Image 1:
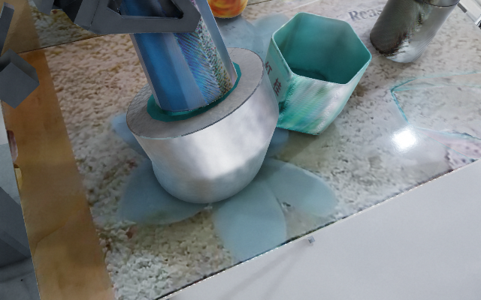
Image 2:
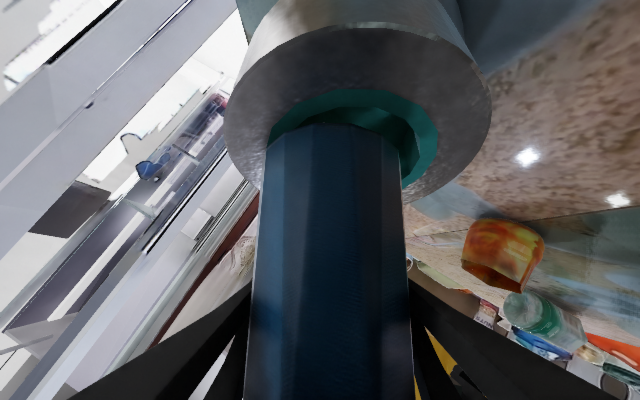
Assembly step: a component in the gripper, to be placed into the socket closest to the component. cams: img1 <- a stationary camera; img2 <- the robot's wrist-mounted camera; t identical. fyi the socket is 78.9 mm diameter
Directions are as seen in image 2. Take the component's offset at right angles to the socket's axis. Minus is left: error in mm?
-10.6 mm

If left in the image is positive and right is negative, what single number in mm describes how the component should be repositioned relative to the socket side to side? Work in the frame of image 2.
-10.6 mm

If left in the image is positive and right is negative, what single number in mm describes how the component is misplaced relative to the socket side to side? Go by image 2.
+10.6 mm

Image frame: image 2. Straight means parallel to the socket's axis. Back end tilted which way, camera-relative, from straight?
Away from the camera.

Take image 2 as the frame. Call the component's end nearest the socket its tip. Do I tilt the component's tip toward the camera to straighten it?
No.
